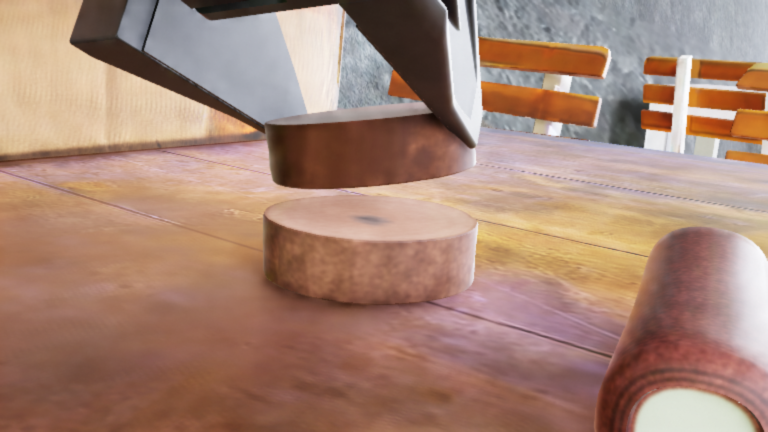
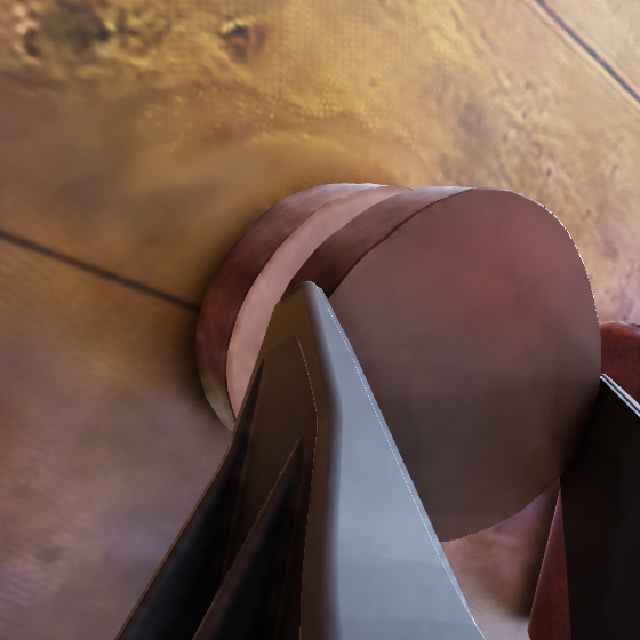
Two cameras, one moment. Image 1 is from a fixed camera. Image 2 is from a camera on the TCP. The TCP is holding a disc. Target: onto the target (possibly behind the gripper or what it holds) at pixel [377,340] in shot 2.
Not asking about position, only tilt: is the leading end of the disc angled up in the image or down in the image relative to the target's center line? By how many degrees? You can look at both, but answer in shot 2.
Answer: 4 degrees up
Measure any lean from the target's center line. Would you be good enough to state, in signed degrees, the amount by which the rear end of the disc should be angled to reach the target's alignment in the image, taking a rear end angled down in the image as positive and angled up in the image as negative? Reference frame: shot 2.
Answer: -4°
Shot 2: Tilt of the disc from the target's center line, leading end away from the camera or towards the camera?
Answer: away
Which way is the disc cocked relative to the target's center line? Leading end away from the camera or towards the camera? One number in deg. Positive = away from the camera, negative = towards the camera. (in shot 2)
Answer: 8
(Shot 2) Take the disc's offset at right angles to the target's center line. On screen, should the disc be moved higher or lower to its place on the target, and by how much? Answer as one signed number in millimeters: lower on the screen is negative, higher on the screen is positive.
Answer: -0.8 mm
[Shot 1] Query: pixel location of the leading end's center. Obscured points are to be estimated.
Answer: [375, 170]
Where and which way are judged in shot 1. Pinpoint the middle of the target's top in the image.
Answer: [371, 214]
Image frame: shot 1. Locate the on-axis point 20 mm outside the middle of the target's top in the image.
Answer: [375, 153]
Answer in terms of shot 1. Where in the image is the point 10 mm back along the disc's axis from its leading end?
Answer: [373, 139]
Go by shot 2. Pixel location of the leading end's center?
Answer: [417, 351]
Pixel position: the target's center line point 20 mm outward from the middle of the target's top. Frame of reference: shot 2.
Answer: [431, 362]
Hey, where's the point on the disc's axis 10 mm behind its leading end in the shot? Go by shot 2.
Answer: [441, 365]
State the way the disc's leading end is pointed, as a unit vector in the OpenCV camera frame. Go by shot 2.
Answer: [-0.46, -0.22, 0.86]
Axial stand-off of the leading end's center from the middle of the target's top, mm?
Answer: 14.6 mm
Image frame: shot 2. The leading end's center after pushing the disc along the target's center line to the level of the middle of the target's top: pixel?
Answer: [378, 336]
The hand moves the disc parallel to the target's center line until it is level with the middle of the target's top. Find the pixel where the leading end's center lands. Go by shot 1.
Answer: [373, 214]
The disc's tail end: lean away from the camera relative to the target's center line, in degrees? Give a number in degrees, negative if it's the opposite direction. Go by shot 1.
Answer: 1
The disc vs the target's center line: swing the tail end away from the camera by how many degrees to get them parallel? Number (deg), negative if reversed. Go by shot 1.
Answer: -1
